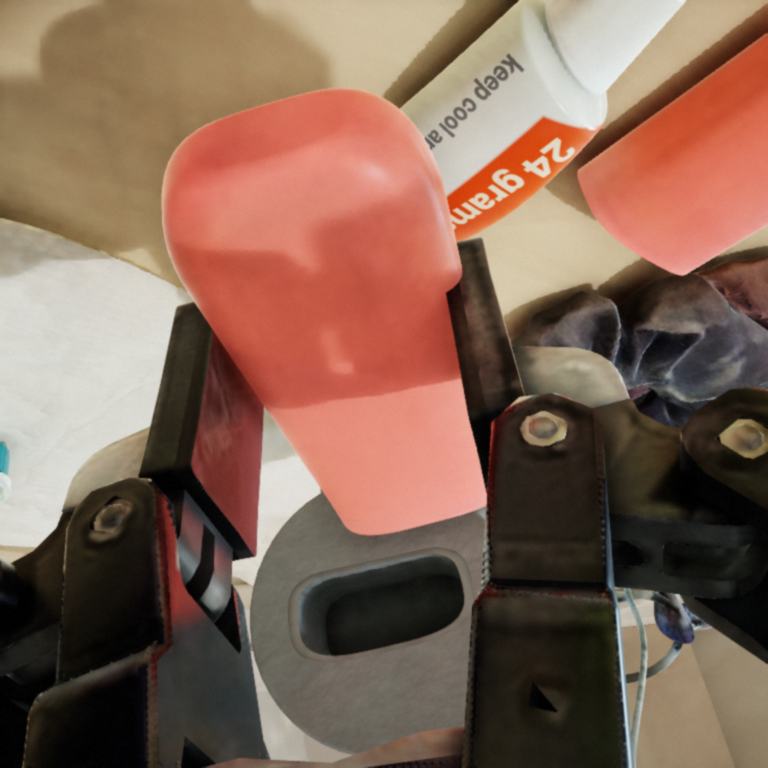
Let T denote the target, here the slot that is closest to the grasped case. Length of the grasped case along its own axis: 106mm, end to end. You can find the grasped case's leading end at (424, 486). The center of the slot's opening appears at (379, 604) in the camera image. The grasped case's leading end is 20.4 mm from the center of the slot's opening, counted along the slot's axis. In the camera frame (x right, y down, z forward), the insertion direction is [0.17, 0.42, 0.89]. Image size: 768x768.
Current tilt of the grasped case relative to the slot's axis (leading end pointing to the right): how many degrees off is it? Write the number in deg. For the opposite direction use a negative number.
+2
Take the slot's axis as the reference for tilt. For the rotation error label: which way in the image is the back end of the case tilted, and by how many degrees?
Left, 2°
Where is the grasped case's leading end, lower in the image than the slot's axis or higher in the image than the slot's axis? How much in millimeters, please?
Higher, 24 mm
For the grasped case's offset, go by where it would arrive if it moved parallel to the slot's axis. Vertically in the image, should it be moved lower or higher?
Lower
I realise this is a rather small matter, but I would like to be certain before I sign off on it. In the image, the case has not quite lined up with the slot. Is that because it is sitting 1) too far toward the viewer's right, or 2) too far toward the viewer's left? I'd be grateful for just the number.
1
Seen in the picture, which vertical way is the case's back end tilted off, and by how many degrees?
Up, 5°
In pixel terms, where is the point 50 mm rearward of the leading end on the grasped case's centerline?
(376, 381)
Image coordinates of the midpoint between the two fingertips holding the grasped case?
(343, 313)
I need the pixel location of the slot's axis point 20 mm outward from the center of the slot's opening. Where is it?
(364, 591)
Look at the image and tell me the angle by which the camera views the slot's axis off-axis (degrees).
13°
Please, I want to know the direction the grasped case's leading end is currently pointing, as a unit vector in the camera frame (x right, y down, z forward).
[0.22, 0.49, 0.84]
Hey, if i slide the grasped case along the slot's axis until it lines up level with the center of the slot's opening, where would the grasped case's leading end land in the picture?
(433, 509)
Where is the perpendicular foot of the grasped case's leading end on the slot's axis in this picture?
(363, 591)
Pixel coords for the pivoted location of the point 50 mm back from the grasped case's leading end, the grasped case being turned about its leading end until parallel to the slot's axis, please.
(388, 402)
